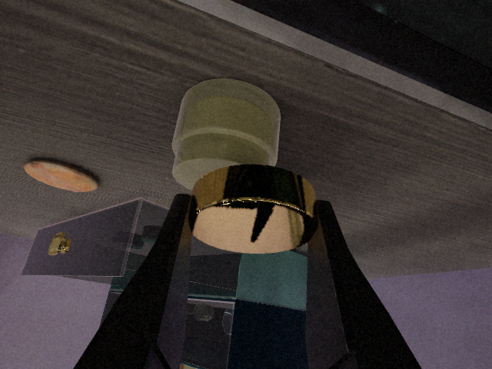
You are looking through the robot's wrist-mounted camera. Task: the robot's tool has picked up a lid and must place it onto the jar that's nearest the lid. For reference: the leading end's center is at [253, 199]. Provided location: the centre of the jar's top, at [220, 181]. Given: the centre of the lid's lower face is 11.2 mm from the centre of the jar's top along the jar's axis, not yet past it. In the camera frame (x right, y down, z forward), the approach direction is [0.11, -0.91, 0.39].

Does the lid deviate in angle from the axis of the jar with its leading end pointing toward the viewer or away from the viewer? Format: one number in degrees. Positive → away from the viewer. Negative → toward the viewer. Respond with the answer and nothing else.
9
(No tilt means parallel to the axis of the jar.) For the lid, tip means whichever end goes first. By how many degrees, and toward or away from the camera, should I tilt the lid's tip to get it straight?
9 degrees, toward the camera.
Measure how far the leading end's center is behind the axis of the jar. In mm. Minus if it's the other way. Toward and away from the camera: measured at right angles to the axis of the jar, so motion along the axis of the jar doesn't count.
-11
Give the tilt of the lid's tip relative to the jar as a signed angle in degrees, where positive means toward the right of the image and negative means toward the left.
-3°
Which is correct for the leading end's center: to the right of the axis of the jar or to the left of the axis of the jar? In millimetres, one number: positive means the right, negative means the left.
16
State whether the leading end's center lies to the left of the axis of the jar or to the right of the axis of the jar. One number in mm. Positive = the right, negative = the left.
16
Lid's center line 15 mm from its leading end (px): [252, 230]
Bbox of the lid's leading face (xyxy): [191, 163, 315, 225]
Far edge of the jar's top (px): [220, 198]
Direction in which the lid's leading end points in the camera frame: [0.04, -0.85, 0.53]
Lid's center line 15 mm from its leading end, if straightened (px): [249, 232]
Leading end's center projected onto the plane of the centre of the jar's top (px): [255, 177]
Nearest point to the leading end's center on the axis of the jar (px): [217, 203]
